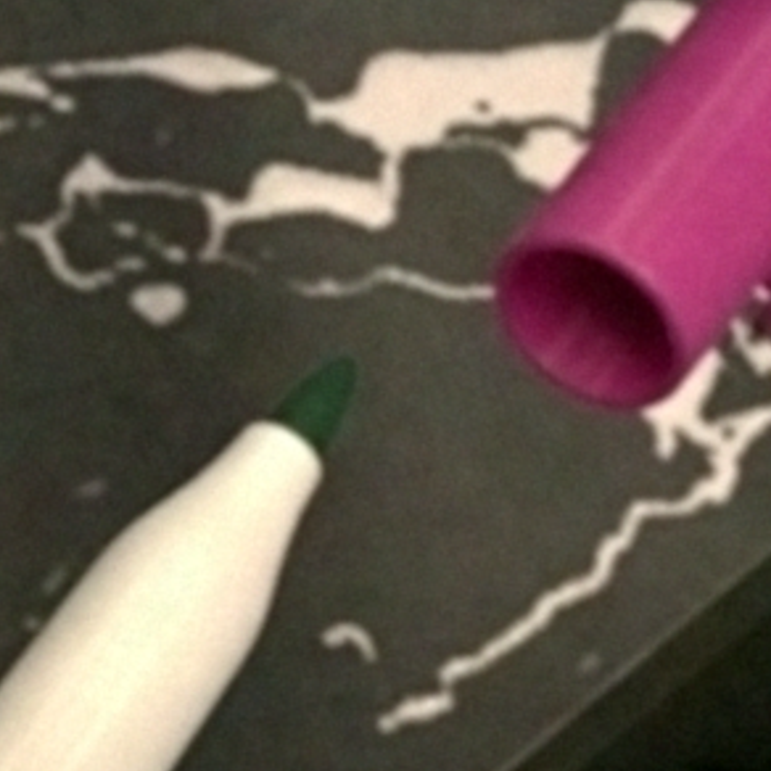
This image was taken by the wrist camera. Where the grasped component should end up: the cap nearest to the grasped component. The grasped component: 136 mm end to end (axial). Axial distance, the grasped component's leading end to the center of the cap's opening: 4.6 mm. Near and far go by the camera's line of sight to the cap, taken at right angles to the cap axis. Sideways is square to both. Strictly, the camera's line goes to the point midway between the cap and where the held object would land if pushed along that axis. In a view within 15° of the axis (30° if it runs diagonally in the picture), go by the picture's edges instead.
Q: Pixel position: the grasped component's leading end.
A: (352, 357)
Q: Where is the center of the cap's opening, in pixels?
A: (588, 325)
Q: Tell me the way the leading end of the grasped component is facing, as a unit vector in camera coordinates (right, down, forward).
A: [0.43, -0.67, 0.60]
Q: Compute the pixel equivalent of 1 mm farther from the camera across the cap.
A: 13.1
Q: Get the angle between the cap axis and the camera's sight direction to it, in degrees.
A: 51.0°
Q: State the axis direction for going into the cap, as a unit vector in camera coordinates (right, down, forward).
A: [0.47, -0.61, 0.64]
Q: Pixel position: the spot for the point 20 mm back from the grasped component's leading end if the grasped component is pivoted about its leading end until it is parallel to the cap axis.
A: (120, 631)
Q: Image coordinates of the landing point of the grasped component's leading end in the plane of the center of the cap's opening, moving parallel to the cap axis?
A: (400, 300)
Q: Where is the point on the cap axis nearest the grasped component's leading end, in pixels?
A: (541, 385)
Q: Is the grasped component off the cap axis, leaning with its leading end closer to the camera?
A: yes
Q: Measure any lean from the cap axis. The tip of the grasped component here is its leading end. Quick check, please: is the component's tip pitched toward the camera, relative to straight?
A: Yes
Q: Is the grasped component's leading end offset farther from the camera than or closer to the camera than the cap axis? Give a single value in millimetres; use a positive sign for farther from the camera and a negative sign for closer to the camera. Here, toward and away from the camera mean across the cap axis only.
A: 8
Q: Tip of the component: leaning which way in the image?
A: Left
